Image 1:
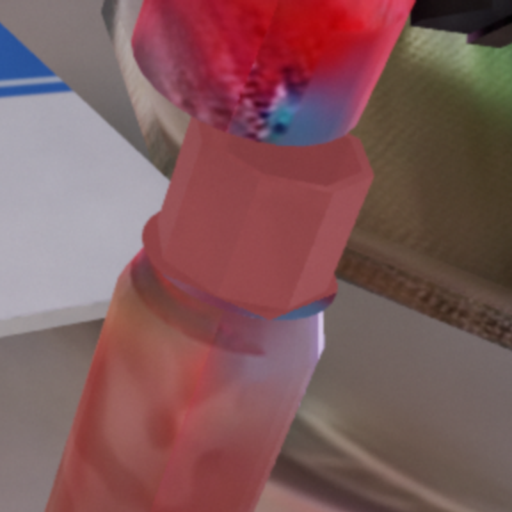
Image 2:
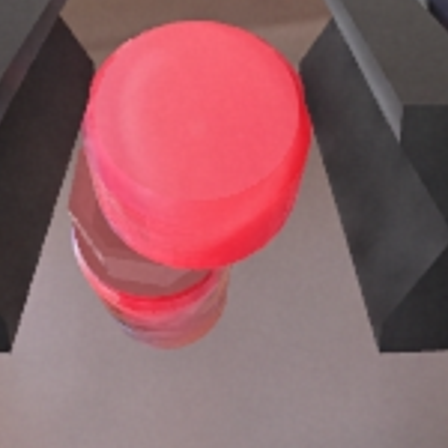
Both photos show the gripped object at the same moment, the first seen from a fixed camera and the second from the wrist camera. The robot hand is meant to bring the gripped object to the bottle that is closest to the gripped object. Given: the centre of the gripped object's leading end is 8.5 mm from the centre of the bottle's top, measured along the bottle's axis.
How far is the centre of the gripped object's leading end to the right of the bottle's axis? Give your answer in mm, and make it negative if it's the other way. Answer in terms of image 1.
-7.0

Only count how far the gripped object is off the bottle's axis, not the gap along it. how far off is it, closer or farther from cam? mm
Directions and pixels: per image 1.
closer, 3.4 mm

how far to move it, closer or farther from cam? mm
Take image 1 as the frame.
farther, 3.4 mm

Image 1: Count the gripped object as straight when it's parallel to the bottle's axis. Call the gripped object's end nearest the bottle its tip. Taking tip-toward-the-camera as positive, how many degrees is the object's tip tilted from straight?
-7 degrees

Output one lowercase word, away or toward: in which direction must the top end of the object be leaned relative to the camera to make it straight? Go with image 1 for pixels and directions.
away

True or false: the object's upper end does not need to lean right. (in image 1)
true
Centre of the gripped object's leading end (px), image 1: (246, 72)
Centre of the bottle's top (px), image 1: (283, 140)
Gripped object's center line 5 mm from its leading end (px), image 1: (260, 37)
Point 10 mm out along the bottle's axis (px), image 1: (309, 69)
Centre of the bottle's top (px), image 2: (145, 189)
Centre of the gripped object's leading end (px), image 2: (196, 172)
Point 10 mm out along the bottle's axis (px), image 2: (141, 169)
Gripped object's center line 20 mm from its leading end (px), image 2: (196, 103)
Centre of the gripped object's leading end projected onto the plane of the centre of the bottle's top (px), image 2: (197, 189)
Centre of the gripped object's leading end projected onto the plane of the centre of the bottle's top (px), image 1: (225, 134)
